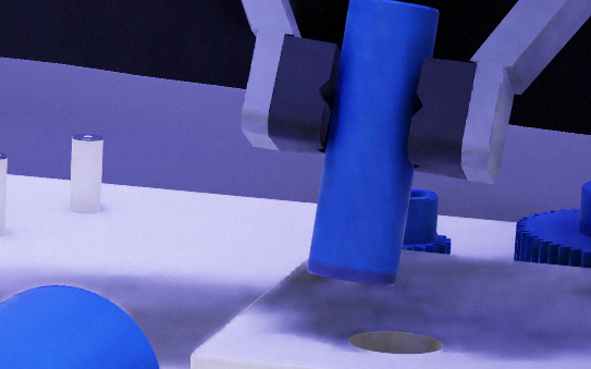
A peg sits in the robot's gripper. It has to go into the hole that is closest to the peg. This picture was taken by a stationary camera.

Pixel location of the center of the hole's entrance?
(395, 342)
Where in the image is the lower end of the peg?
(351, 279)
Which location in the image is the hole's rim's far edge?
(396, 331)
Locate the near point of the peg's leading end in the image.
(351, 282)
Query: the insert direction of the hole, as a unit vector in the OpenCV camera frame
[-0.05, 0.98, 0.18]
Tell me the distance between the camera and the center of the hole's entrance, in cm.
46.3 cm
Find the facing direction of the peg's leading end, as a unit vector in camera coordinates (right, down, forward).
[-0.15, 0.99, 0.03]
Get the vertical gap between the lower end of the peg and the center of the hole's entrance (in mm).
11
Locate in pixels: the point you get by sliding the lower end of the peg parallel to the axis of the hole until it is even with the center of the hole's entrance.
(347, 340)
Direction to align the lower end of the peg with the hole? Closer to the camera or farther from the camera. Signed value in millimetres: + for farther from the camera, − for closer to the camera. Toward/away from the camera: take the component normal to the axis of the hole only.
1
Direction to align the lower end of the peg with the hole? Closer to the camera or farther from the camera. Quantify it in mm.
1 mm farther
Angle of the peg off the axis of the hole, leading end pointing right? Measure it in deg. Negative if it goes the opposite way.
-5.4
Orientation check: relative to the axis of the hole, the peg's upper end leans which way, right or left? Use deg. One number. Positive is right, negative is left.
5.4
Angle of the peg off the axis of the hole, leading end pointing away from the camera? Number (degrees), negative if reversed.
-9.0
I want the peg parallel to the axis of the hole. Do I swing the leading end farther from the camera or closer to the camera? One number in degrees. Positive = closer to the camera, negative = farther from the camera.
-9.0
